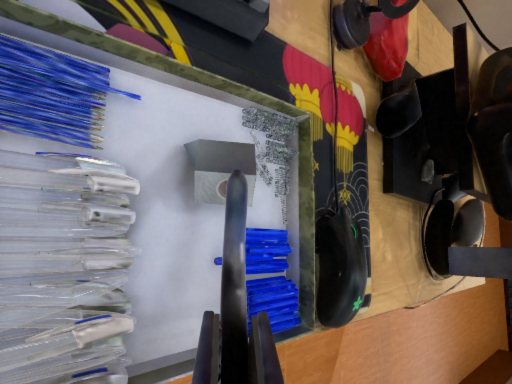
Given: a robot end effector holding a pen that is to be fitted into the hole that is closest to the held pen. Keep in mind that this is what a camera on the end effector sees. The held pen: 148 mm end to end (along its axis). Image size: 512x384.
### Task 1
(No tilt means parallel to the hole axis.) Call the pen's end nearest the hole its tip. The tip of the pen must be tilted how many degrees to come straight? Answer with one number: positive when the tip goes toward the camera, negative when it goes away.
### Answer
-9°
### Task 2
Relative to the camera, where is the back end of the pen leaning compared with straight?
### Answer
Away from the camera
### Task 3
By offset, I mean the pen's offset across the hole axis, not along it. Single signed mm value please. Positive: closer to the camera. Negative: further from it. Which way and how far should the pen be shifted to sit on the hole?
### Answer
-21.3
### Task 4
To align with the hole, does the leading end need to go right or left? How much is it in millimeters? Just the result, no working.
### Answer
left, 4.6 mm
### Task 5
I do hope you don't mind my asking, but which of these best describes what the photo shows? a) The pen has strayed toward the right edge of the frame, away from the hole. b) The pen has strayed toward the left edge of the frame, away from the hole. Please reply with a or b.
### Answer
a
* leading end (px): [237, 172]
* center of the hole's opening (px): [229, 189]
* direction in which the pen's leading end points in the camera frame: [-0.02, -0.74, 0.67]
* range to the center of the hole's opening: 23.6 cm
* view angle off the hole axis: 39 deg
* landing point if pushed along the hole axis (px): [237, 163]
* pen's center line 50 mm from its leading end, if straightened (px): [236, 230]
